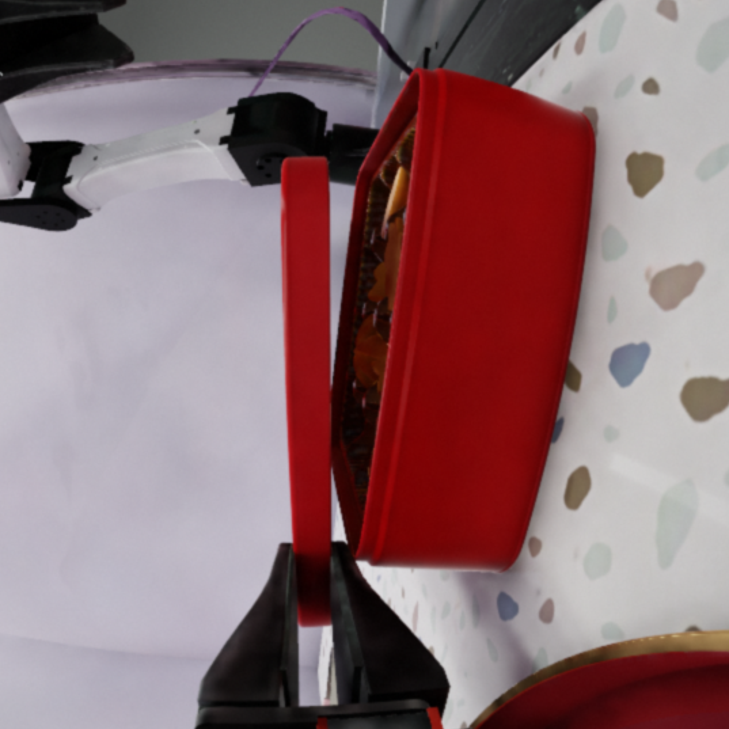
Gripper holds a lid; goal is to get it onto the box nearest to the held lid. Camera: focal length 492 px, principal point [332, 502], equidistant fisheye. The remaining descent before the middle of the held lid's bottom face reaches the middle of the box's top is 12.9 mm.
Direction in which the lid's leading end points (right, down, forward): [1.00, -0.03, 0.05]
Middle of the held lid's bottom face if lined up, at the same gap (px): [330, 307]
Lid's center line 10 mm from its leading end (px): [301, 373]
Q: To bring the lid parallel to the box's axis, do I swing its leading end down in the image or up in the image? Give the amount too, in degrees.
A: Down, 7°
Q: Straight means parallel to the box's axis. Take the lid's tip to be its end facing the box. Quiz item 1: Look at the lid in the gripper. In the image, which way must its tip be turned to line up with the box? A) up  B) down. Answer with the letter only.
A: B
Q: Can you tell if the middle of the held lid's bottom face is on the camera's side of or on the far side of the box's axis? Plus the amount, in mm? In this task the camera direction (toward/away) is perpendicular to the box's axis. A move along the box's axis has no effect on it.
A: Can't tell exactly from this view: probably between 7.0 mm to the camera's side and 12.0 mm to the far side. A closer look or another angle would help.
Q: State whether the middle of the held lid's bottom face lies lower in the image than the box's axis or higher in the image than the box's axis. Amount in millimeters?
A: Lower, 32.7 mm
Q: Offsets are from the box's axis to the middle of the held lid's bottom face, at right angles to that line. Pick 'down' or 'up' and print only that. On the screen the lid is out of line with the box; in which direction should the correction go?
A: up
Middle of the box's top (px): [357, 310]
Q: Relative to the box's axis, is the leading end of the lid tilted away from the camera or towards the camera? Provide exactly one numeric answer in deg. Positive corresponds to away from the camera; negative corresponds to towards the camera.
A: -1
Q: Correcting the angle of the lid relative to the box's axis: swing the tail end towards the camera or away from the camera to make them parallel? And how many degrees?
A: Towards, 1°
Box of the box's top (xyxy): [325, 48, 425, 582]
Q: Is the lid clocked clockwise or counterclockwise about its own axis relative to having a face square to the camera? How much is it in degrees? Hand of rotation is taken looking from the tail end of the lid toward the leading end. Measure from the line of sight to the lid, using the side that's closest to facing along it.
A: Clockwise, 14°
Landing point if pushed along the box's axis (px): [347, 376]
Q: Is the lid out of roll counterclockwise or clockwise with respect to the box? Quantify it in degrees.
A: Clockwise, 5°
